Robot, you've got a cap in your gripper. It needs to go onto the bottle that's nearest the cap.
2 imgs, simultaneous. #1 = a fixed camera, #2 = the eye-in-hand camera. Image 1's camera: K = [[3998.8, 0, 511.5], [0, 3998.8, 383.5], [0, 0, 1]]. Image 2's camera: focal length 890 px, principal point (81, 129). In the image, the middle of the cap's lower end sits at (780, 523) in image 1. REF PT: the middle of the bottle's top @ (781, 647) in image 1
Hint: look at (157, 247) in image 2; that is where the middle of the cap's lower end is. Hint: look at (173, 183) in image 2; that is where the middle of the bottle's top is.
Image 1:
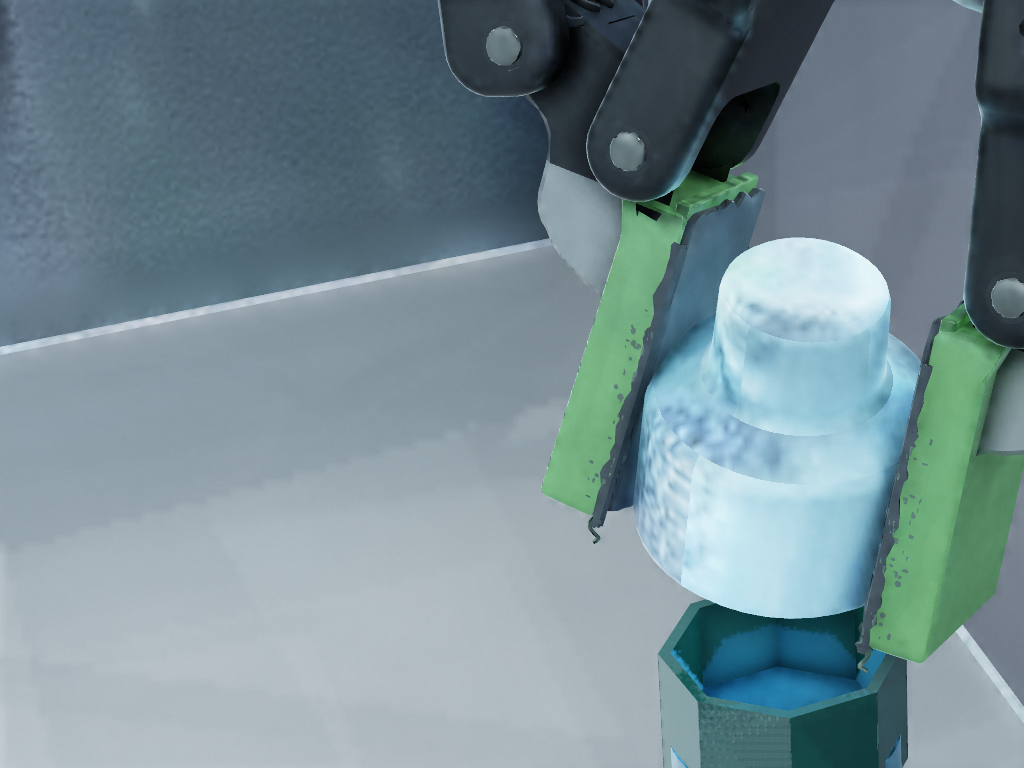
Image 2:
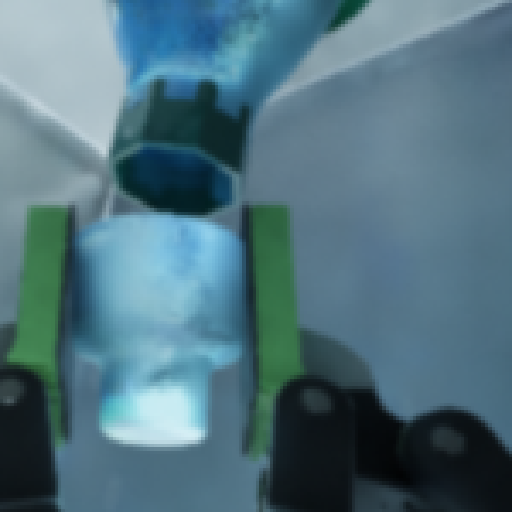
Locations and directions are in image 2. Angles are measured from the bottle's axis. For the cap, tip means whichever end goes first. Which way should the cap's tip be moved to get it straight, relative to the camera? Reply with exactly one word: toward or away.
away
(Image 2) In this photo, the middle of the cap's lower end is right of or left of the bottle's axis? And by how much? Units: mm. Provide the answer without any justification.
0.5 mm left
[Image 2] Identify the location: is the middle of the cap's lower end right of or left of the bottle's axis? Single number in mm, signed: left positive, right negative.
0.5
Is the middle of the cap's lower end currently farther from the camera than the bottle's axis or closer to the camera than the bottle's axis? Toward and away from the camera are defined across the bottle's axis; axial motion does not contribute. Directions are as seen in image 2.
closer
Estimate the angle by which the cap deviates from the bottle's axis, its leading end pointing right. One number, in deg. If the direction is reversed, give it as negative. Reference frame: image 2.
-10
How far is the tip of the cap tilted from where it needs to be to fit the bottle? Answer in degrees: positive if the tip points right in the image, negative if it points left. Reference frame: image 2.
-10°
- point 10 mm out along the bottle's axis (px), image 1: (779, 576)
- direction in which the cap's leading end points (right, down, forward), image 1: [-0.04, 0.77, 0.64]
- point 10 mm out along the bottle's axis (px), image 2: (165, 224)
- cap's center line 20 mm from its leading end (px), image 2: (155, 348)
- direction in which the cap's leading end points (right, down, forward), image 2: [0.06, -0.87, 0.50]
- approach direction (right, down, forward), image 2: [0.24, -0.80, 0.56]
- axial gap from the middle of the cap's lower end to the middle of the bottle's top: 16.3 mm
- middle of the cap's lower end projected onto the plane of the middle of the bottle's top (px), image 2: (172, 178)
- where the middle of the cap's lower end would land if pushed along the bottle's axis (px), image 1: (784, 639)
